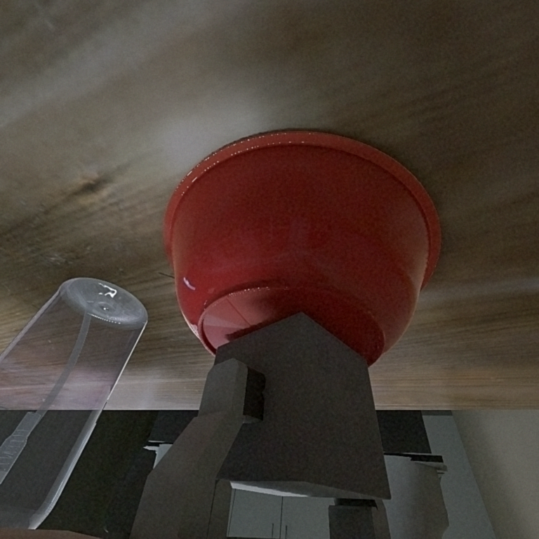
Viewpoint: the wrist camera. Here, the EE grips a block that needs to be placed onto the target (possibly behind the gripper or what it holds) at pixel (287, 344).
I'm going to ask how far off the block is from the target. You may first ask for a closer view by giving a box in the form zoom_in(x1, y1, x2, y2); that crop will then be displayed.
zoom_in(180, 240, 450, 510)
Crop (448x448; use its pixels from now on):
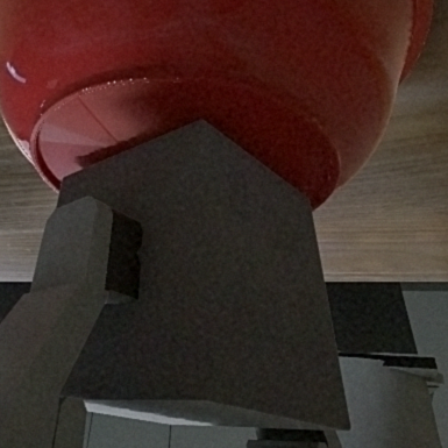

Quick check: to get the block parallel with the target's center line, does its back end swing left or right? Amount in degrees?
left, 3°

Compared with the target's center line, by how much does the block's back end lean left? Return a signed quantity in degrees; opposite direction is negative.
-3

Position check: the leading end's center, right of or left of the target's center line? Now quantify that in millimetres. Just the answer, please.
right, 2.4 mm

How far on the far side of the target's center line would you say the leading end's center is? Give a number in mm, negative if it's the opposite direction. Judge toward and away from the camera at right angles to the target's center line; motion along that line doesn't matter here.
+3.6

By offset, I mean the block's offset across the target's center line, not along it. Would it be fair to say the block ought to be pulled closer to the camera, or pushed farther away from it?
pulled
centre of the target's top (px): [178, 173]
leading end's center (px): [185, 187]
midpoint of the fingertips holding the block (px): [187, 251]
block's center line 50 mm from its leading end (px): [182, 395]
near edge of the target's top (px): [182, 102]
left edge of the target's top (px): [65, 162]
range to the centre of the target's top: 13.9 cm
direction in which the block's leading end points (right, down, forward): [0.07, -0.73, 0.68]
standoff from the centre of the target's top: 2.5 mm
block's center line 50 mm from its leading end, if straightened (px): [172, 394]
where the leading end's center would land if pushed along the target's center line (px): [186, 179]
